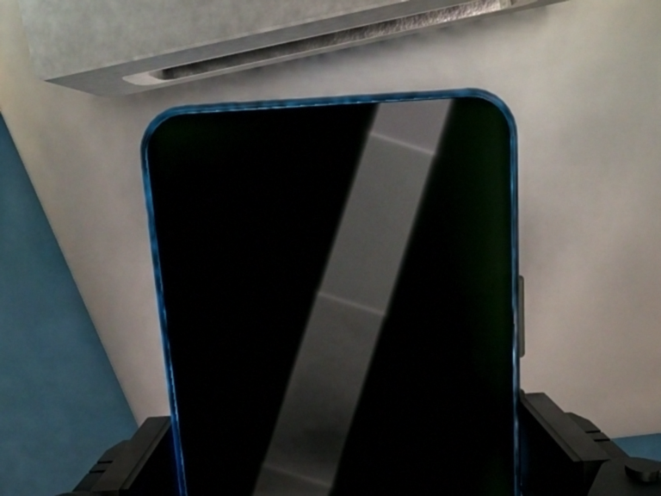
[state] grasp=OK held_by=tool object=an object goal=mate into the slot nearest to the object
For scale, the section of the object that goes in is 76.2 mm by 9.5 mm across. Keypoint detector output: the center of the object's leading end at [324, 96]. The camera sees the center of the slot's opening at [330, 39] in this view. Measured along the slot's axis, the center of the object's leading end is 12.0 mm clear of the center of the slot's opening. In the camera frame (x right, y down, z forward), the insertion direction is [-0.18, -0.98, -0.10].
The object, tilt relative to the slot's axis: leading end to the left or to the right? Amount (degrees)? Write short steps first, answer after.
Leading end at [324, 96]
50 mm back along its center line: [339, 333]
If it were straight, that would be at [367, 334]
The difference has a component of 28.2 px to the left
At about 4.68 px/mm, that's 28.2 / 4.68 = 6.0 mm
Its rear end leans asin(6.0 / 50) = 7° that way, so its leading end points to the right
Answer: 7° right

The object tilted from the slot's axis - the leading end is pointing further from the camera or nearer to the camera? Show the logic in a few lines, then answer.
If it were straight, the object would be seen about 82° from end-on
It's seen about 85° from end-on
Its rear end leans 85 - 82 = 3° further from the camera, so its leading end points nearer to the camera
Answer: nearer

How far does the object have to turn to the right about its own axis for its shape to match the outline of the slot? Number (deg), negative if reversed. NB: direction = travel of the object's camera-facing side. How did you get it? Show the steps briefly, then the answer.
Across its leading end, its midline runs from [161, 106] to [487, 85]
Matched to the slot, that would run from [165, 107] to [490, 83]
So it's rolled about 5° to the right
Answer: -5

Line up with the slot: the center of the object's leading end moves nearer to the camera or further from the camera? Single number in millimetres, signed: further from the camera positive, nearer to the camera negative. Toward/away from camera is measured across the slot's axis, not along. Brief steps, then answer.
Leading end at [324, 96], slot at [330, 39]
Gap along the axis ≈ 12.0 mm
Pushed straight in, it lands at [313, 36]
Its miss has a component of 6.9 px nearer to the camera
Scale that way ≈ 1.18 px/mm
Offset = 6.9 / 1.18 = 5.8 mm
Answer: 5.8

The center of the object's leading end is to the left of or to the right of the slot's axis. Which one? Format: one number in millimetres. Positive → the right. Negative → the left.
-3.3
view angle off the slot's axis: 77°
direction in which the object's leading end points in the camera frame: [-0.06, -0.98, -0.16]
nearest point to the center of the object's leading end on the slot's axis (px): [340, 97]
